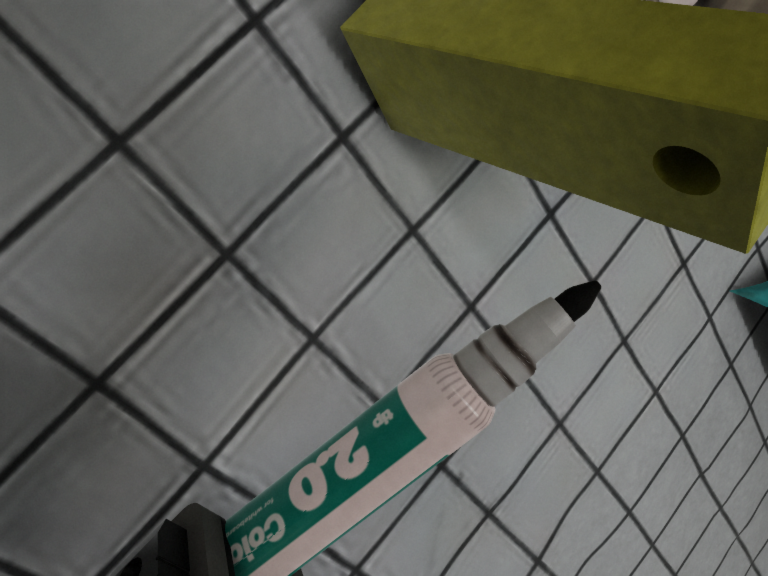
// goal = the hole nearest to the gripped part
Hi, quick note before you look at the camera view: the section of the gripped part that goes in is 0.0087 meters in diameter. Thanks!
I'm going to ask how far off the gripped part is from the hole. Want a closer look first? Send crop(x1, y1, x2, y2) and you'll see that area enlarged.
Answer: crop(438, 120, 768, 450)
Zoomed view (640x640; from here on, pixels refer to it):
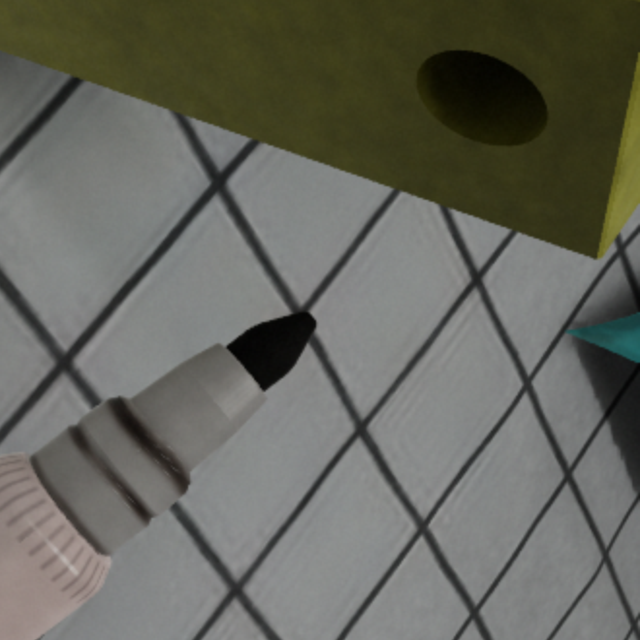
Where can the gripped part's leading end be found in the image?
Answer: [312, 316]
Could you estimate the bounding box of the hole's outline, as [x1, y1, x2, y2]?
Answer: [415, 50, 547, 146]
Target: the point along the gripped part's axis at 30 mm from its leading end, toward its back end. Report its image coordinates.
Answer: [58, 513]
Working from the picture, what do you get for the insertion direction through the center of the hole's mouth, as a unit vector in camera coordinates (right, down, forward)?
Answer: [0.63, -0.75, 0.20]
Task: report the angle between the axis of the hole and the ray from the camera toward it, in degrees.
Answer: 53°
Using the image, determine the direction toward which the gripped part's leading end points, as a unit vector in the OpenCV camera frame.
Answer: [0.76, -0.63, -0.14]
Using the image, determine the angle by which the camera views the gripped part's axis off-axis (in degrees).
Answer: 82°
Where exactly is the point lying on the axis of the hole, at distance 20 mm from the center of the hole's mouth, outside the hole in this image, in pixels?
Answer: [365, 254]
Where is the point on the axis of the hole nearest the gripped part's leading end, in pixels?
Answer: [323, 311]
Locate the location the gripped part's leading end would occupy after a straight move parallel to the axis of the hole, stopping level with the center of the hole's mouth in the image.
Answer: [465, 108]
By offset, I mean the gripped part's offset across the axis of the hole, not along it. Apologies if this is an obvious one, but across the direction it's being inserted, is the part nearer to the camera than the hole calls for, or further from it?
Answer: further
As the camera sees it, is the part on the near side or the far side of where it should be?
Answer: the far side
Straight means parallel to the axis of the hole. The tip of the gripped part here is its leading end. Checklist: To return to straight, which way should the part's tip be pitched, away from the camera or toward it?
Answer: The tip should be pitched 16° away from the camera.
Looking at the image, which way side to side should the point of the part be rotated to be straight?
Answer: Left
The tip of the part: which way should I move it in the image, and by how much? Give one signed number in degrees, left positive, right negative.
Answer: 16°
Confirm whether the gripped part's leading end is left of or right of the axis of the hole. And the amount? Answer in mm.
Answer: left, 1 mm
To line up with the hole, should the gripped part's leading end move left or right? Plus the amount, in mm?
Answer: right, 1 mm
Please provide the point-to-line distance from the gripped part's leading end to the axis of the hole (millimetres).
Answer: 2 mm
